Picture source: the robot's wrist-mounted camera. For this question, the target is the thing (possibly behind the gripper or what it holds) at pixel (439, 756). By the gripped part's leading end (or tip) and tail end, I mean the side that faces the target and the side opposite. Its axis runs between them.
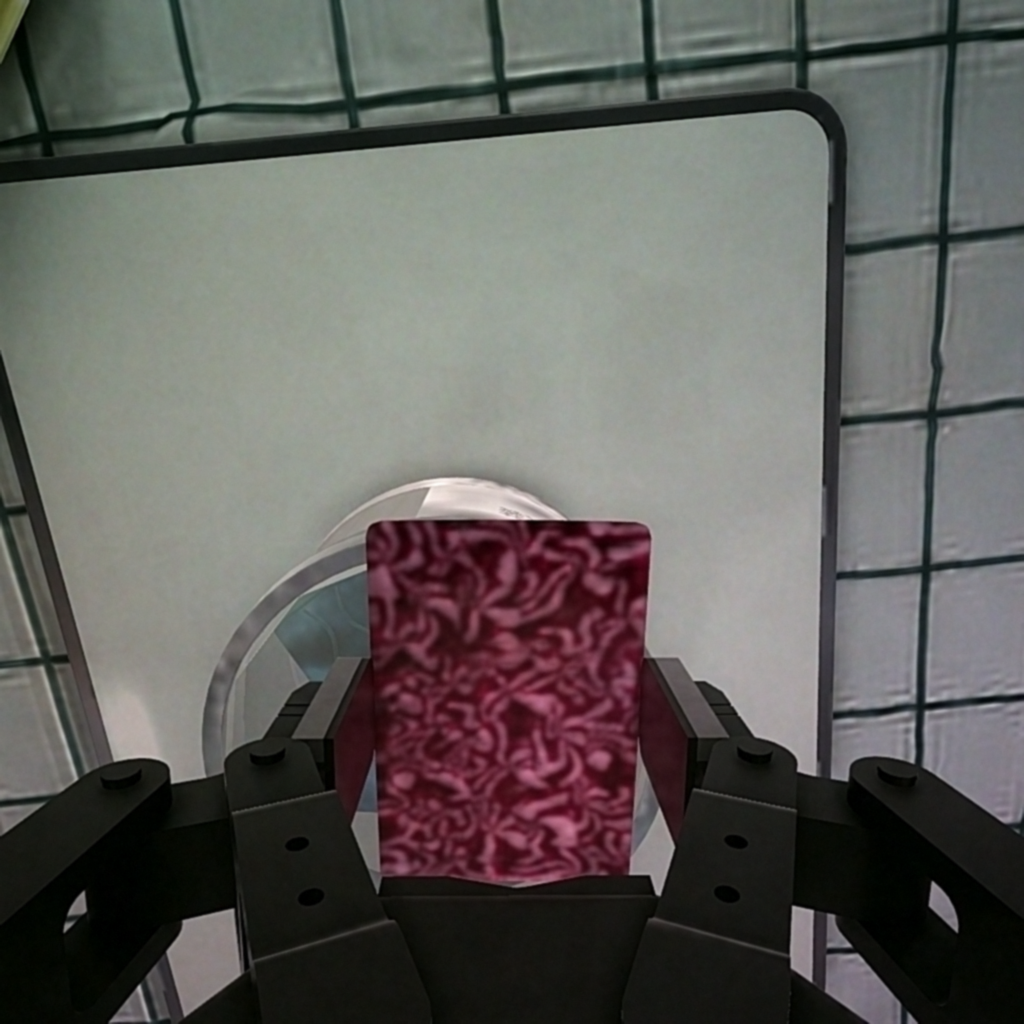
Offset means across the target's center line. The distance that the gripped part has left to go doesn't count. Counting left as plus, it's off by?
-13.6 mm

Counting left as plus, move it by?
13.6 mm

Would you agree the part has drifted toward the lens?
Yes
